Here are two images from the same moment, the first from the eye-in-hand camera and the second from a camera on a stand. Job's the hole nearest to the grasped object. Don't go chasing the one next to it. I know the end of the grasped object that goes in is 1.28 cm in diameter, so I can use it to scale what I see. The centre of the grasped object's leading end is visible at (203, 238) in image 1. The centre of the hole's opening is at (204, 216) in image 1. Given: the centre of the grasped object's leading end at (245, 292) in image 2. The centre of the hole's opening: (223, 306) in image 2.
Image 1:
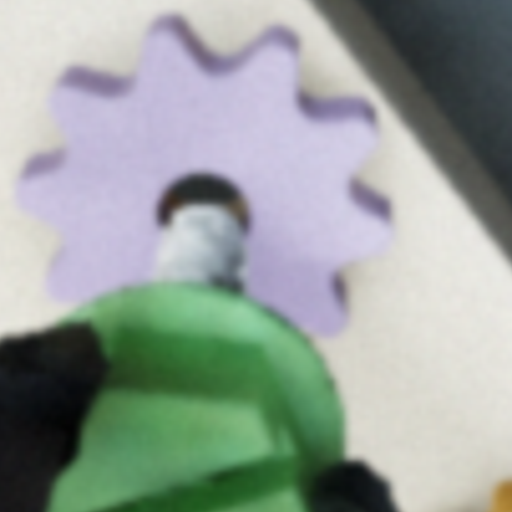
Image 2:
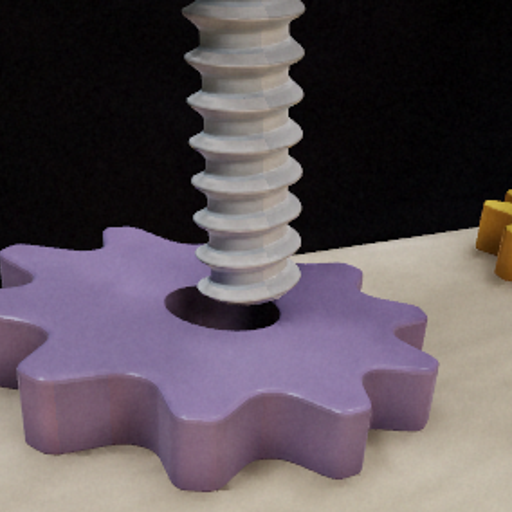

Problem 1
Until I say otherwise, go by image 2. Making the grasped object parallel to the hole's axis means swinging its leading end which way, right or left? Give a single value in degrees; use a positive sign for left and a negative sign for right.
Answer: 4
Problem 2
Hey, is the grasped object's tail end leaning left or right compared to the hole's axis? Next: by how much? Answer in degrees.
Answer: left, 4°
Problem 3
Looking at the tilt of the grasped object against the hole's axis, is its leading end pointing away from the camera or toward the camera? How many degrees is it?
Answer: toward, 1°
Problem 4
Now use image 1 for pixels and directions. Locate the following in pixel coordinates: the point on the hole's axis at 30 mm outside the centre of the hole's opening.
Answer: (182, 333)
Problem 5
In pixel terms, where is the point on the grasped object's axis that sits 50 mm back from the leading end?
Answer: (171, 445)
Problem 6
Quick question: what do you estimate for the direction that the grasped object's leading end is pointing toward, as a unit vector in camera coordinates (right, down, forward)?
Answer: [0.03, -0.38, 0.93]
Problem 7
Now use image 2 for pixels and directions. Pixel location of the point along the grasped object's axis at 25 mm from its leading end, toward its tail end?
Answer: (240, 59)
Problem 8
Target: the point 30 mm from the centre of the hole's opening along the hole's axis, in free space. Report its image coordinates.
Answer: (233, 25)
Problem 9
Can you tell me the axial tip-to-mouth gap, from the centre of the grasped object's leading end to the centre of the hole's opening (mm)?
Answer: 2 mm
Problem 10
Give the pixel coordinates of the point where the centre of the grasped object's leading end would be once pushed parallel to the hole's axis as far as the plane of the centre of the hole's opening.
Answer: (244, 308)
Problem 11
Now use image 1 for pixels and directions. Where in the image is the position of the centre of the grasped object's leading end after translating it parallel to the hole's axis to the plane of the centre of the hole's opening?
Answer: (204, 232)
